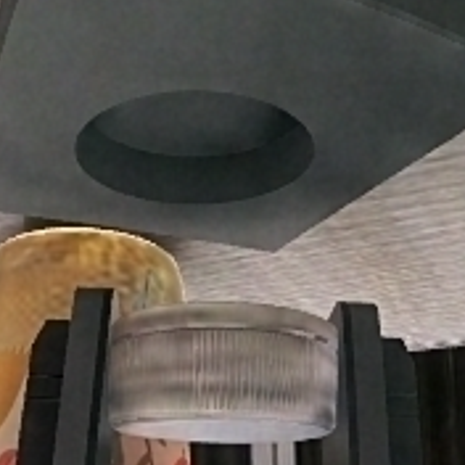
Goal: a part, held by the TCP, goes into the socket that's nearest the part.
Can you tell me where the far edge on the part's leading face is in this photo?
[222, 356]
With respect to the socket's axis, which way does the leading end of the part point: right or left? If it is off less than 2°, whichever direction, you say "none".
none
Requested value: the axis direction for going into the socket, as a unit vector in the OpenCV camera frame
[0.00, -0.98, 0.19]
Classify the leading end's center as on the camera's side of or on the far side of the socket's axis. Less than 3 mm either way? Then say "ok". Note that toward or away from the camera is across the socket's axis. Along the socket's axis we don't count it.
Far side
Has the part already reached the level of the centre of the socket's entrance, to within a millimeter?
No
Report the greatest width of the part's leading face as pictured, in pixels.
226 px
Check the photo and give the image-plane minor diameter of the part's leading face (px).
56 px
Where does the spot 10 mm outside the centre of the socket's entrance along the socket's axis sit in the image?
[194, 208]
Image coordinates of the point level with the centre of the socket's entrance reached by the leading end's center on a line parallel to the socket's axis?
[222, 190]
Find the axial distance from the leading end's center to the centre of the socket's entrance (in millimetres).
27.8 mm
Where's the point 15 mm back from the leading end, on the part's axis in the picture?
[222, 416]
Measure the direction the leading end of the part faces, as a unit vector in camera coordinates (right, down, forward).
[0.02, -0.98, 0.18]
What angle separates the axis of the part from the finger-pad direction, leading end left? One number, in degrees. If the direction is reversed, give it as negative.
+1
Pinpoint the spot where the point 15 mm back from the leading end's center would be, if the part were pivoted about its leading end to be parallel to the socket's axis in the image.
[224, 416]
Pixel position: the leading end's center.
[223, 332]
